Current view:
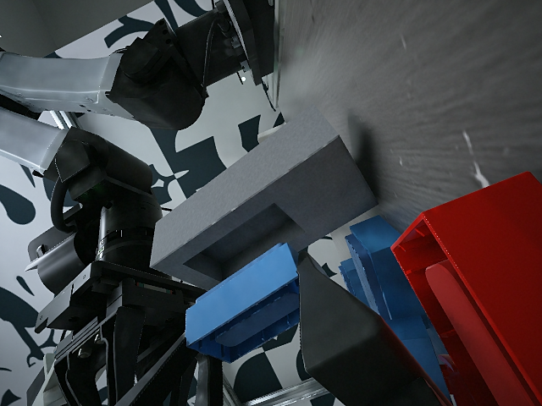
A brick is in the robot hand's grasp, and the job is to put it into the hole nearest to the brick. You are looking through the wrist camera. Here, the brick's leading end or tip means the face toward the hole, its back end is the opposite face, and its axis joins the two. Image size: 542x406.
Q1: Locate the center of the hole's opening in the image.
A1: [244, 247]
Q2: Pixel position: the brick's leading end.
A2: [251, 282]
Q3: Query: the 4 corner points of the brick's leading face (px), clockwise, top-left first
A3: [193, 300], [282, 239], [308, 264], [226, 317]
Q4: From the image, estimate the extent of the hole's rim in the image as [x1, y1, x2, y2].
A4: [182, 202, 305, 282]
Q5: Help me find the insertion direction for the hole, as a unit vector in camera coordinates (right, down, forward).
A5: [-0.21, -0.67, 0.71]
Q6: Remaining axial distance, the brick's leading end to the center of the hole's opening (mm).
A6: 20 mm
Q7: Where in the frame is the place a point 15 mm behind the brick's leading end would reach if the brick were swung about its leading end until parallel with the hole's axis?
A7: [256, 308]
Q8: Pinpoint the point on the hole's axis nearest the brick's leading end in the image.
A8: [250, 278]
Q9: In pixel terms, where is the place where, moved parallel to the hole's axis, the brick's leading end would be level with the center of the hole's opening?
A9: [246, 251]
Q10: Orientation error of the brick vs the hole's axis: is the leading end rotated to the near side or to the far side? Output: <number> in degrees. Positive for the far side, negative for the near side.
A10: 7
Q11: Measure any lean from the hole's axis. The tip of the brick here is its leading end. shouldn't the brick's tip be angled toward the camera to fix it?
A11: yes
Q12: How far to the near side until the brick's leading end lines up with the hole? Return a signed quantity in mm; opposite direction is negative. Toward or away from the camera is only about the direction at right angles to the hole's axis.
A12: 4
